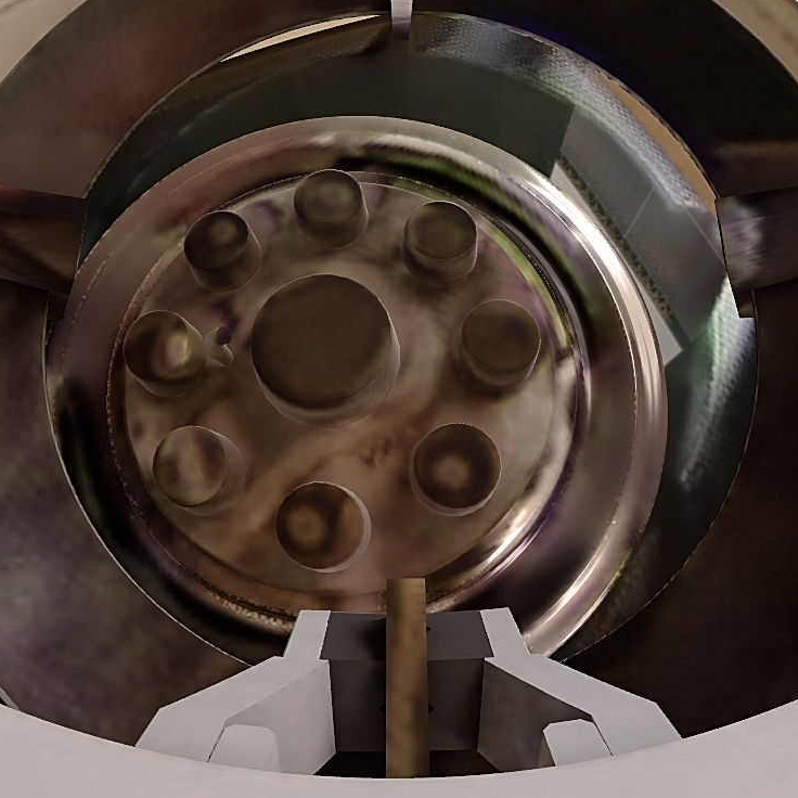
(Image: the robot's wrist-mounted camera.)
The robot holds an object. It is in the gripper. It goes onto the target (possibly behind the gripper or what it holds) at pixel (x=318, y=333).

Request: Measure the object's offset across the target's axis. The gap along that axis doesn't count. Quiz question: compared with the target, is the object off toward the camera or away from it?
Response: Toward it
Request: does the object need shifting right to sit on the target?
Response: no
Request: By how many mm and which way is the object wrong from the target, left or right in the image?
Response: 23.2 mm right
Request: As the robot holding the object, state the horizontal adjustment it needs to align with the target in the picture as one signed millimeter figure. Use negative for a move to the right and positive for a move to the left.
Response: +23.2 mm
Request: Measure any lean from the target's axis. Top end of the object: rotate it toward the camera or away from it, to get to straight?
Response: Away
